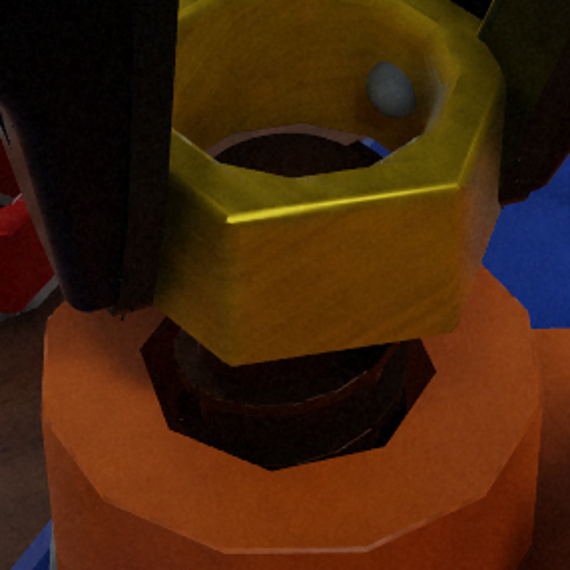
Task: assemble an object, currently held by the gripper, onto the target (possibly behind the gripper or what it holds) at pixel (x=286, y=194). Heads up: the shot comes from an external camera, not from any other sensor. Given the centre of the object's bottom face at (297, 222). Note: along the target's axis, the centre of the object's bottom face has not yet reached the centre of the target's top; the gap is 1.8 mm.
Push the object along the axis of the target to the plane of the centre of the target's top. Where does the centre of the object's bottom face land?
(297, 239)
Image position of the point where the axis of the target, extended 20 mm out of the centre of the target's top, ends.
(284, 4)
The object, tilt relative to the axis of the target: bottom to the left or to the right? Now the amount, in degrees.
1° left
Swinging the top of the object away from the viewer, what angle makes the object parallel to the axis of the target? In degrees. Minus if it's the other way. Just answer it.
+1
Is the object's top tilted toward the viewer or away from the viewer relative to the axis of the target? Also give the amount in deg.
1° toward
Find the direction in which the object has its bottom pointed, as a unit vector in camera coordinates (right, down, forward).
[0.10, 0.75, 0.66]
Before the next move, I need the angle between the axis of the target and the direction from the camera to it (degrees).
47
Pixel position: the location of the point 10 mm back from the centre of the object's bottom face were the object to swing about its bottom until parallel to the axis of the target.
(296, 128)
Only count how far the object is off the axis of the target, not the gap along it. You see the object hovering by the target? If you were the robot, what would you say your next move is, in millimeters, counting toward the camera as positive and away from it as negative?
-5.3 mm
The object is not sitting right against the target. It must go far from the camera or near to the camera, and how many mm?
Far from the camera, by 5.3 mm.
